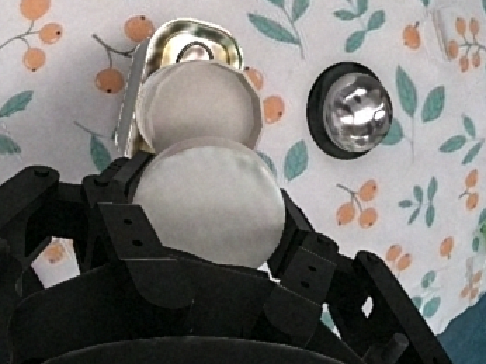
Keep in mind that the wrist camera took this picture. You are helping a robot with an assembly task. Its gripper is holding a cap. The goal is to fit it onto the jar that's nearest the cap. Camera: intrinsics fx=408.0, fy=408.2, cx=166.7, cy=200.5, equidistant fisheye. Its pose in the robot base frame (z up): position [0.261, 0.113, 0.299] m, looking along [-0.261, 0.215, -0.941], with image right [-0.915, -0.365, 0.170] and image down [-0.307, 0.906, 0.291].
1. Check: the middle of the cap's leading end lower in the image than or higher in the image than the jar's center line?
lower

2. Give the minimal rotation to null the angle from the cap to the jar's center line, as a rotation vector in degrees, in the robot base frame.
[10, -11, 0]

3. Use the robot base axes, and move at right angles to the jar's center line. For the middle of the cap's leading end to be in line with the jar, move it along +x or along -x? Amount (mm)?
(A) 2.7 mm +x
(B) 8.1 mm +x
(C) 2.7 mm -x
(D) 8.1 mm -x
B

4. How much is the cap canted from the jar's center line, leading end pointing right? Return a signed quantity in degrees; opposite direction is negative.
14

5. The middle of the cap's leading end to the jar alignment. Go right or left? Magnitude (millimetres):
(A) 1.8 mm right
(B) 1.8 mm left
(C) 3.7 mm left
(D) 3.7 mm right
D

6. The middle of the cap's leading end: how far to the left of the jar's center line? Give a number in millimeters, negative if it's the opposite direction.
3.7

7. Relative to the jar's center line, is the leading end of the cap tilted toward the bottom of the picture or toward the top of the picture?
up

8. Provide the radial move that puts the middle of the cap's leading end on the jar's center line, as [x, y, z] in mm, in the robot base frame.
[8.1, -30.4, 0.0]
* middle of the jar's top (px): (209, 120)
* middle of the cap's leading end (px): (207, 207)
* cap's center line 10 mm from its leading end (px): (208, 218)
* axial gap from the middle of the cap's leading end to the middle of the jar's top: 14.2 mm
